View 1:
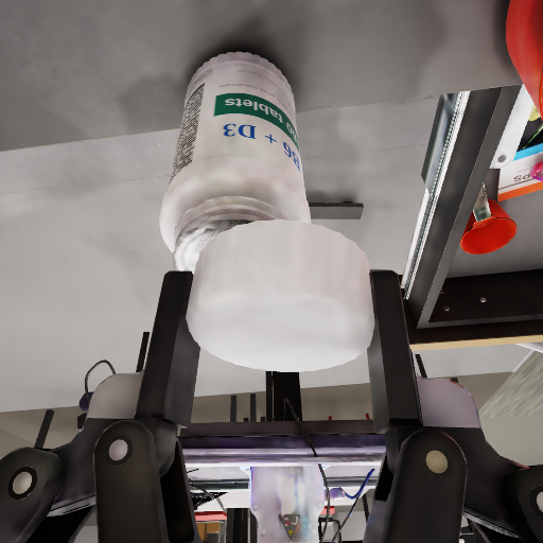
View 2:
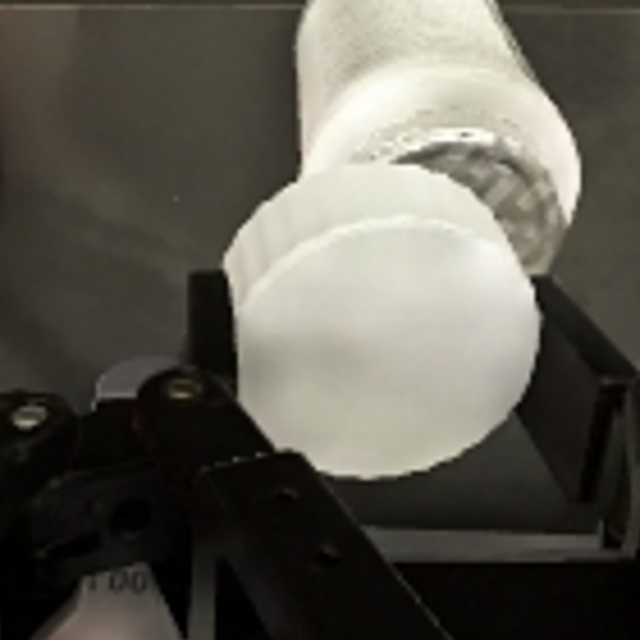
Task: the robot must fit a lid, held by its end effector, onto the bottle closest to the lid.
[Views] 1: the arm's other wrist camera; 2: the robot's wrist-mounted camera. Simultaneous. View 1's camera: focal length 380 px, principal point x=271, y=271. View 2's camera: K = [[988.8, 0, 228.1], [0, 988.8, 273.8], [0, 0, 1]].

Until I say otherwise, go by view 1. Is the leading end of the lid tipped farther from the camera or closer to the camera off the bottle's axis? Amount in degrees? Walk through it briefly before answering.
If it were straight, the lid would be seen about 52° from end-on
It's seen about 55° from end-on
Its tail end leans 55 - 52 = 3° farther from the camera, so its leading end points closer to the camera
Answer: 3 degrees closer
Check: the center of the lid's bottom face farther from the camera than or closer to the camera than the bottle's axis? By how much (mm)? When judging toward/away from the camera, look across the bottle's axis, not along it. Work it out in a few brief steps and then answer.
View 1: leading end at x=282, y=279, bottle at x=235, y=265
View 2: leading end at x=363, y=296, bottle at x=448, y=236
Let g be the gap along the axis, d the offset away from view 1's camera, and s the offset to the right in view 1
s ≈ 14.7 mm
In view 1 it looks 3.6 mm out along the axis: 0.77 g + 0.64 d - 0.05 s = 3.6
In view 2 it looks 6.3 mm out along the axis: 0.54 g - 0.75 d - 0.38 s = 6.3
Solving: g = 11.8 mm, d = -7.4 mm
Answer: 7.4 mm closer
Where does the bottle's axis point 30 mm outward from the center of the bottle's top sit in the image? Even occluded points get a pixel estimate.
x=232, y=347
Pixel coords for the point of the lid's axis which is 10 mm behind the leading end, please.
x=281, y=308
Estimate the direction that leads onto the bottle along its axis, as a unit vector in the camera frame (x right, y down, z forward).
[-0.03, -0.78, 0.63]
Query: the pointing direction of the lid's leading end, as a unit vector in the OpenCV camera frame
[0.06, -0.81, 0.58]
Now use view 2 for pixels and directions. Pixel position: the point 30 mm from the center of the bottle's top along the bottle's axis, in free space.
x=475, y=337
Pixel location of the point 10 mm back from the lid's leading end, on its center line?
x=374, y=328
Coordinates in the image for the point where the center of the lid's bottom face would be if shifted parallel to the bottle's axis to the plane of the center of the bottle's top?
x=359, y=259
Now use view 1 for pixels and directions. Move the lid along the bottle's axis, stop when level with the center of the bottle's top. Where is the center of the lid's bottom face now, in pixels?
x=281, y=249
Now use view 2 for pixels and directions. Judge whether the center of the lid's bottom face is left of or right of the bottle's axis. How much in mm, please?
16.4 mm left
